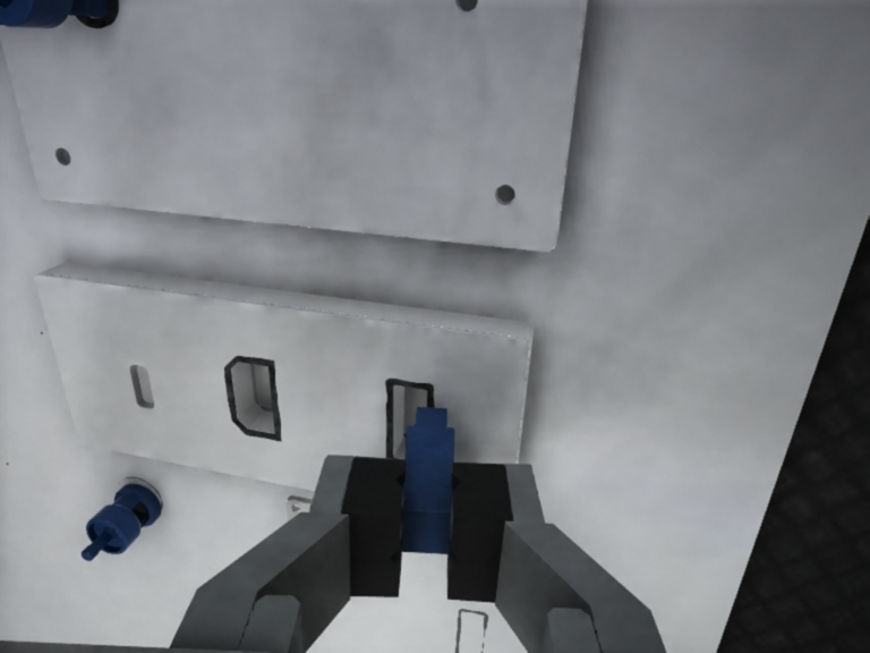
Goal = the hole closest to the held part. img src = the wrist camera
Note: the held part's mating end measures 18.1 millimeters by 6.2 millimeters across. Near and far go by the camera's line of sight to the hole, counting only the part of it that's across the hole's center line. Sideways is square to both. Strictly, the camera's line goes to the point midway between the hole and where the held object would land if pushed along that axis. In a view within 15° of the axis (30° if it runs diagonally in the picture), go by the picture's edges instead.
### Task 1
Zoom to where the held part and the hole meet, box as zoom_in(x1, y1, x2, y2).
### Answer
zoom_in(320, 340, 560, 580)
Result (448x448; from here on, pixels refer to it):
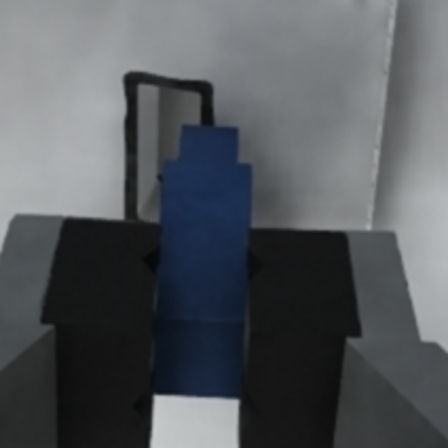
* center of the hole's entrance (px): [167, 160]
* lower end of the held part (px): [206, 193]
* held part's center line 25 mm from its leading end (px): [198, 356]
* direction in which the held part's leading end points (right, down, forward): [0.02, -0.43, 0.90]
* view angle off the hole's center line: 37.6 deg
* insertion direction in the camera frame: [0.24, -0.41, 0.88]
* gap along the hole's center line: 2 mm
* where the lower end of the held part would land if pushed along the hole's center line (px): [211, 182]
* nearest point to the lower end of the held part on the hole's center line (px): [162, 170]
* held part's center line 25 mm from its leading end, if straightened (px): [141, 349]

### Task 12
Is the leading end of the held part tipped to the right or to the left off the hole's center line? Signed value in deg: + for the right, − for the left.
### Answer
-11.6

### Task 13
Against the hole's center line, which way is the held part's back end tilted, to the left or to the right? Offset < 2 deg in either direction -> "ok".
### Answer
right

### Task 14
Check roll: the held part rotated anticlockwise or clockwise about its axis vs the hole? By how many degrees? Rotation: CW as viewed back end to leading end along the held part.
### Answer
clockwise, 0.4 deg

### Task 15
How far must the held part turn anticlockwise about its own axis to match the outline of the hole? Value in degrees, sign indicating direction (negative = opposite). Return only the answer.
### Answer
0.4

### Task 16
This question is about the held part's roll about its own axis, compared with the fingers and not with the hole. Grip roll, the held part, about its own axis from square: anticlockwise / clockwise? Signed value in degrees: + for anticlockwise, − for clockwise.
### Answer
0.1
